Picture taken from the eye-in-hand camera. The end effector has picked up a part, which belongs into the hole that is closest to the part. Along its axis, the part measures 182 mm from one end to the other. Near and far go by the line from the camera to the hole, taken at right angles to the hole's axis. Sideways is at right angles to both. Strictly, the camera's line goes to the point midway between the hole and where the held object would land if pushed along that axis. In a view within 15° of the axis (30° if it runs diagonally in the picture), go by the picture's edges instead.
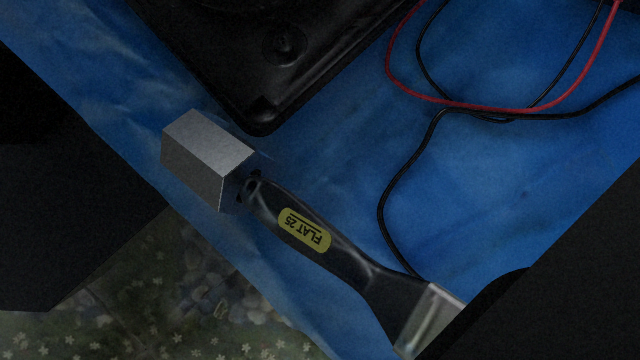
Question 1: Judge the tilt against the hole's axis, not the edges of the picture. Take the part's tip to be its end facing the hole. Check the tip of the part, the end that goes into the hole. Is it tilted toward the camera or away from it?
Away from it

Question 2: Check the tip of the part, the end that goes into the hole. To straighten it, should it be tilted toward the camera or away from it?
Toward the camera

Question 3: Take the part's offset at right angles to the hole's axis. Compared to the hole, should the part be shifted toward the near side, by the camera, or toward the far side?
Toward the far side, 7 mm.

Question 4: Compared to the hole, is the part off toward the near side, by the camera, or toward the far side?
Toward the near side, 7 mm.

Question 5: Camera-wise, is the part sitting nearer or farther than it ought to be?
nearer
